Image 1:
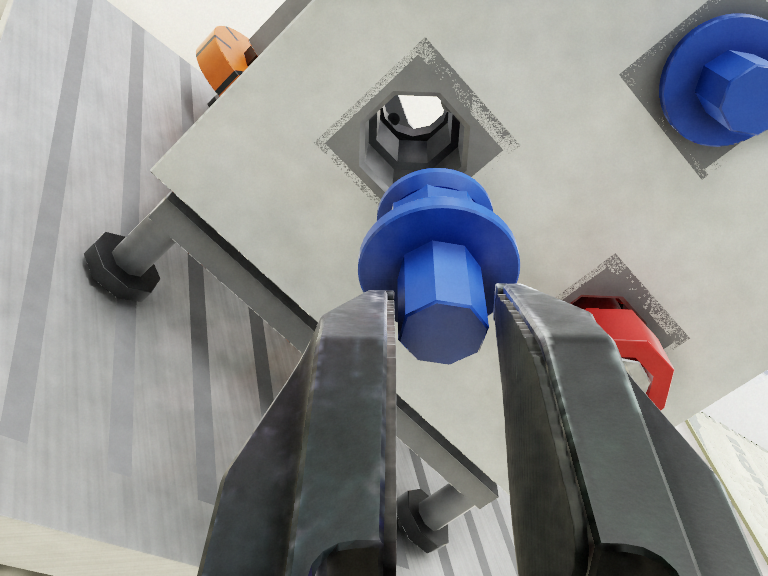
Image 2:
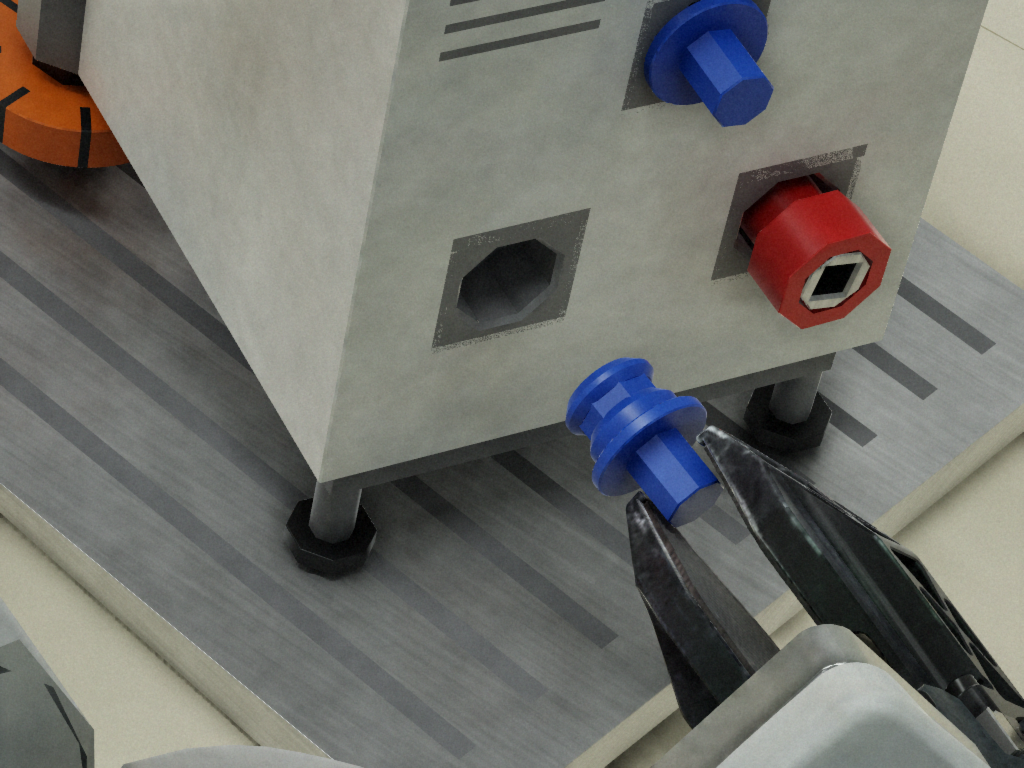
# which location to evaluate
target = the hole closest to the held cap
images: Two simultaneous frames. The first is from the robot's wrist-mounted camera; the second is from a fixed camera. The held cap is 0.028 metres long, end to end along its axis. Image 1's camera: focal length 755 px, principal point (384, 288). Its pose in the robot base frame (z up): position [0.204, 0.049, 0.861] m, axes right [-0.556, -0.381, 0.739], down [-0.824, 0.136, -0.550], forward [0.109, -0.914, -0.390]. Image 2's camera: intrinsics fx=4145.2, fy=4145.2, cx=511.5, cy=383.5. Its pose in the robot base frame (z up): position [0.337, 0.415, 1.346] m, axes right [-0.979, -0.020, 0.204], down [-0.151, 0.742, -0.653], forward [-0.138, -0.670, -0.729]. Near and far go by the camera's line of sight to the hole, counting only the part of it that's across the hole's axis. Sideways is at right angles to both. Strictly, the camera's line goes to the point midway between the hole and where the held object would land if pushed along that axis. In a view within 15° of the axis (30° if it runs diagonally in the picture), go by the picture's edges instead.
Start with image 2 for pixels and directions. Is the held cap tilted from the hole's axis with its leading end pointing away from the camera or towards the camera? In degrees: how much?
towards, 12.3°
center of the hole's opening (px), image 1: (414, 146)
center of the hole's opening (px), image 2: (509, 283)
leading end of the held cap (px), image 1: (434, 210)
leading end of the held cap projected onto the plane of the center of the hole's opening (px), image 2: (527, 273)
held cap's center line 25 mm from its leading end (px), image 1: (442, 319)

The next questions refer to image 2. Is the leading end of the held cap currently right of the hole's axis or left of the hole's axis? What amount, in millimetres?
right, 3.5 mm

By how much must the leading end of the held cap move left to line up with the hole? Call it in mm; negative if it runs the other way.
+3.5
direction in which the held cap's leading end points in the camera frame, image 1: [0.01, -0.65, 0.76]
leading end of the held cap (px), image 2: (601, 386)

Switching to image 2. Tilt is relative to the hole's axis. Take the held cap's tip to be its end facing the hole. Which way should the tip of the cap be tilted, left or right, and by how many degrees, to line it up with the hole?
Right, 5.2 degrees

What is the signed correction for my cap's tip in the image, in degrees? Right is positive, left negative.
5.2°
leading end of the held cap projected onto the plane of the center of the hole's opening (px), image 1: (431, 154)
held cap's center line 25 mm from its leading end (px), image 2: (686, 492)
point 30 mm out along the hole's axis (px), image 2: (585, 400)
